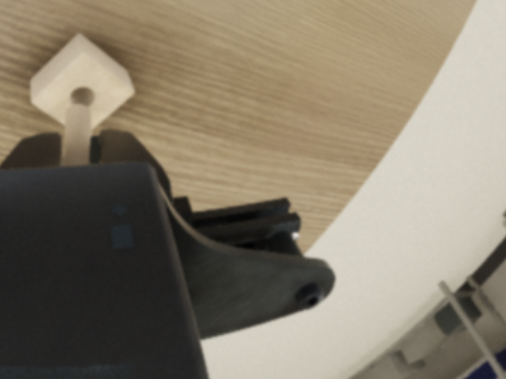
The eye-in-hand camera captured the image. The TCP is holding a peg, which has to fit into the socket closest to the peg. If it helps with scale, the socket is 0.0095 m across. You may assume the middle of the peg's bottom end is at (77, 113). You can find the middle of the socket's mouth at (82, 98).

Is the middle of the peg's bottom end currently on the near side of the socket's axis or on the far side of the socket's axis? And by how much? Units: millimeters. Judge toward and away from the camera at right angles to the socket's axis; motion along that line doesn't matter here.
7.1 mm to the near side

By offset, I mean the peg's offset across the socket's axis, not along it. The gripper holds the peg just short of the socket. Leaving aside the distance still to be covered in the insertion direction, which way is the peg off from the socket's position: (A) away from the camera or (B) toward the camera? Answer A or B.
B

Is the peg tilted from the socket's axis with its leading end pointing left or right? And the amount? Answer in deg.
5 deg right

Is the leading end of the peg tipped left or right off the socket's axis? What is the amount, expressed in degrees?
5 deg right

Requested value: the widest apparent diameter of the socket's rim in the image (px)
25

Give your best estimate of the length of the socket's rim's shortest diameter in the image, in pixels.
20

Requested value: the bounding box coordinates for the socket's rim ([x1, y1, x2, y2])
[70, 87, 94, 108]

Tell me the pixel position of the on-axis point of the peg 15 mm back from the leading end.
(78, 140)

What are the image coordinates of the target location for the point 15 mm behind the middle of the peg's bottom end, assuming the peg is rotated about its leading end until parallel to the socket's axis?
(82, 139)

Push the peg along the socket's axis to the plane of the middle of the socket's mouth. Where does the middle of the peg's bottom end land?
(72, 84)

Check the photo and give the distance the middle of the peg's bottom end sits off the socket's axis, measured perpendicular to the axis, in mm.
7.6
